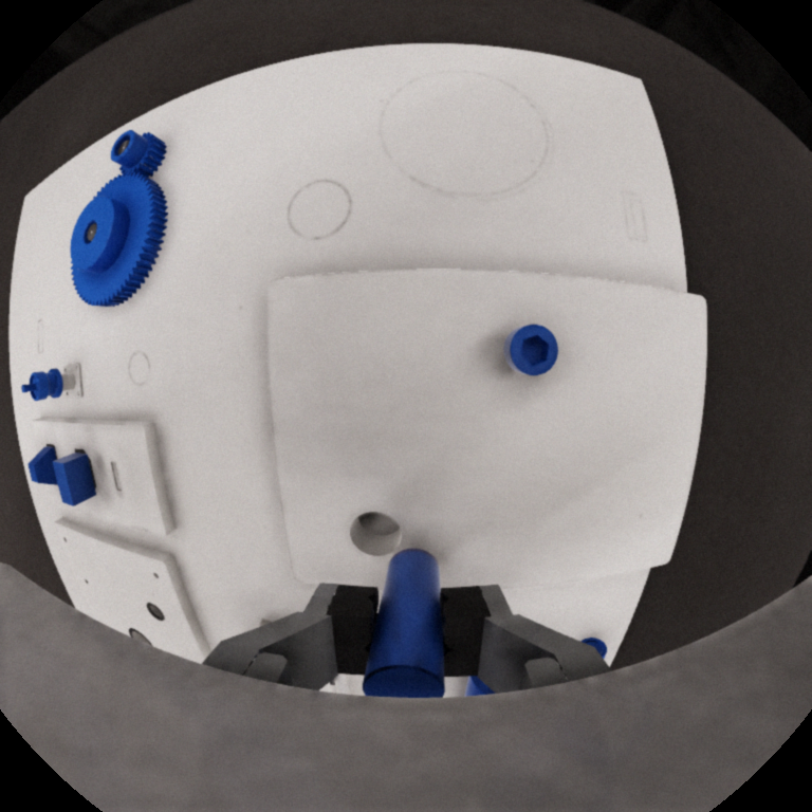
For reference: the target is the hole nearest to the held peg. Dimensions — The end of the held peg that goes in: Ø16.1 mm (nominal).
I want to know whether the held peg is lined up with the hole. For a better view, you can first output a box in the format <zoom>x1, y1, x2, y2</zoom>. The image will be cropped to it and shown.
<zoom>320, 450, 630, 760</zoom>
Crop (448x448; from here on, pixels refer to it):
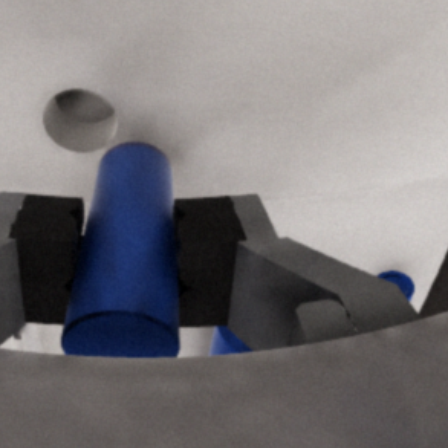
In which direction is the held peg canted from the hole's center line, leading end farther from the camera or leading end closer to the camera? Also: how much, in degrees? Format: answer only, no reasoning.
5° farther
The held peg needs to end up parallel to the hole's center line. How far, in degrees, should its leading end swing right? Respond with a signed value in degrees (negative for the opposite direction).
-1
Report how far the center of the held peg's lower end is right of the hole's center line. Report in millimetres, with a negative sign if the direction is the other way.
14
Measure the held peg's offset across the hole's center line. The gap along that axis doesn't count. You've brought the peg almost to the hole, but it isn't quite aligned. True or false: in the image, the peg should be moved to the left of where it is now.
True
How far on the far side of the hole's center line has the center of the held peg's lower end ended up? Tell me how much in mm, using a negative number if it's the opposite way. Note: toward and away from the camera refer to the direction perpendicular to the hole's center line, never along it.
6
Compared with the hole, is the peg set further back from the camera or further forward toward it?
Further back
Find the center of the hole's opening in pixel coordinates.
[79, 122]
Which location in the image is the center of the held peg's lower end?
[135, 172]
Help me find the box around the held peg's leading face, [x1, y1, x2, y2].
[98, 140, 172, 201]
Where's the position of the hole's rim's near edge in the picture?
[84, 90]
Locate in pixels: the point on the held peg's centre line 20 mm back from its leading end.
[131, 225]
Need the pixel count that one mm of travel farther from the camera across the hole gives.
3.7
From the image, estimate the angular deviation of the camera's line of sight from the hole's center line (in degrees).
32
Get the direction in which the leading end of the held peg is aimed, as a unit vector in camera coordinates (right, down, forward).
[0.06, -0.07, 1.00]
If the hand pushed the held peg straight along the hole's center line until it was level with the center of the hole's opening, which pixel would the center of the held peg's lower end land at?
[136, 153]
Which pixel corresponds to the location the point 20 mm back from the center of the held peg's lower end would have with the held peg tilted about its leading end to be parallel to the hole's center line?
[130, 233]
